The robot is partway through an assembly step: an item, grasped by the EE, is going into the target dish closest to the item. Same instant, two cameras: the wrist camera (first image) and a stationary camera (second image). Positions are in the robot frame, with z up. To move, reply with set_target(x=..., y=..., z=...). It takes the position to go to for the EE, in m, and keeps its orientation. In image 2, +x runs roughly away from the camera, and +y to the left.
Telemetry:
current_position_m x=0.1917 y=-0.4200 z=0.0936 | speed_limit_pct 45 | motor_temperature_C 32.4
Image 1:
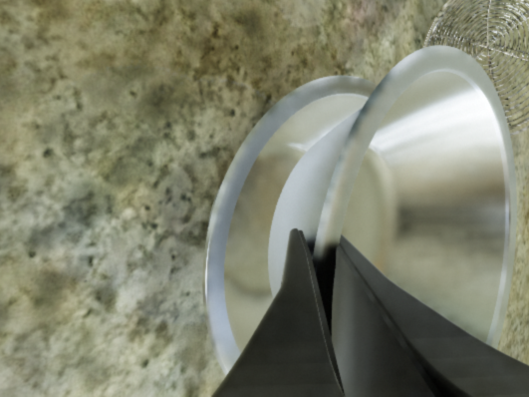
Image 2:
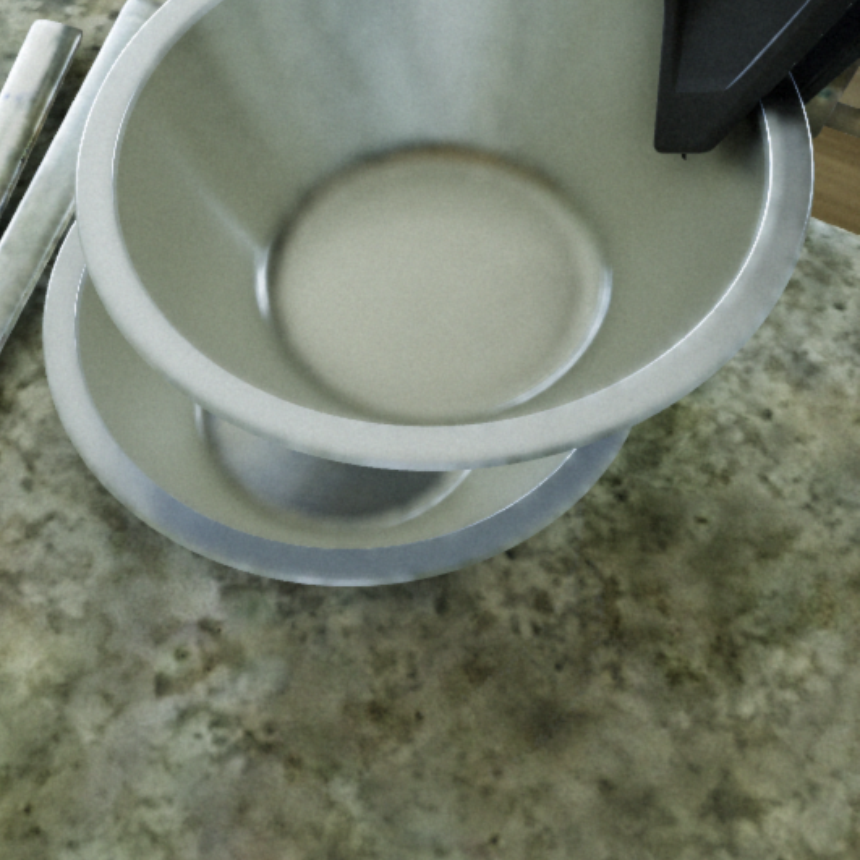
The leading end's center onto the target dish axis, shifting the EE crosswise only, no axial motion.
set_target(x=0.1946, y=-0.4004, z=0.0936)
